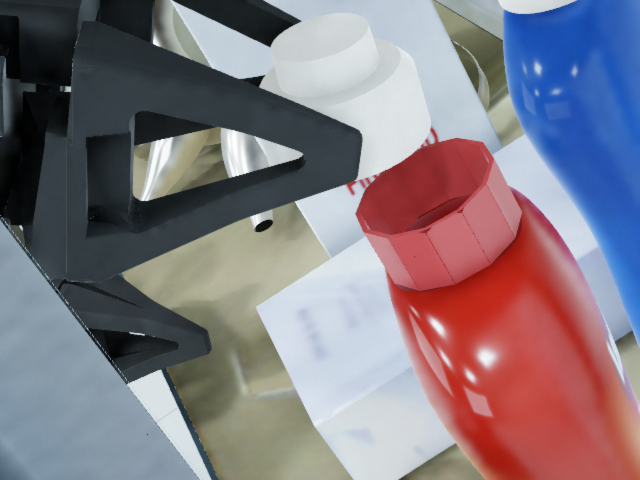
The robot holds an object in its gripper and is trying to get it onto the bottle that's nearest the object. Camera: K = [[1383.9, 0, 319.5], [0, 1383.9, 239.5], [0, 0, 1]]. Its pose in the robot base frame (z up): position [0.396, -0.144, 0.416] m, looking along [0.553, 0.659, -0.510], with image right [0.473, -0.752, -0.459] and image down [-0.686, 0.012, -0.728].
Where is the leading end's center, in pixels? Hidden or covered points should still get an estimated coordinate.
(349, 140)

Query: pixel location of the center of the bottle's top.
(423, 186)

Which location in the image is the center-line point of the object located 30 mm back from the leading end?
(322, 47)

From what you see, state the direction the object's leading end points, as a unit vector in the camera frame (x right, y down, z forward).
[0.25, 0.80, 0.55]

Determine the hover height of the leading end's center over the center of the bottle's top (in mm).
10.2 mm

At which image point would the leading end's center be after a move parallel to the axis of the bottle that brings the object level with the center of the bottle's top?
(365, 167)

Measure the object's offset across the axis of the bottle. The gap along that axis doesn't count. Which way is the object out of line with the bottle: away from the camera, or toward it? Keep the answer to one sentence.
It is out of line away from the camera.

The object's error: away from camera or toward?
Away from the camera.

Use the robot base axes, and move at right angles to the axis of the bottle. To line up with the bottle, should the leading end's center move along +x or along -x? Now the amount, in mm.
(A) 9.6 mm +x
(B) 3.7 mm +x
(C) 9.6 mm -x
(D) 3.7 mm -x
C

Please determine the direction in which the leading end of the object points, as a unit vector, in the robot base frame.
[-0.13, 0.18, -0.98]

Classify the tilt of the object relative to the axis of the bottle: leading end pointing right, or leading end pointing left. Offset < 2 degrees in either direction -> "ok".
left

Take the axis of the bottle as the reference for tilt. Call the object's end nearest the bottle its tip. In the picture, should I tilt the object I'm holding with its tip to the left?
No

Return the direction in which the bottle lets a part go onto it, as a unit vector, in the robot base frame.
[0.00, 0.00, -1.00]
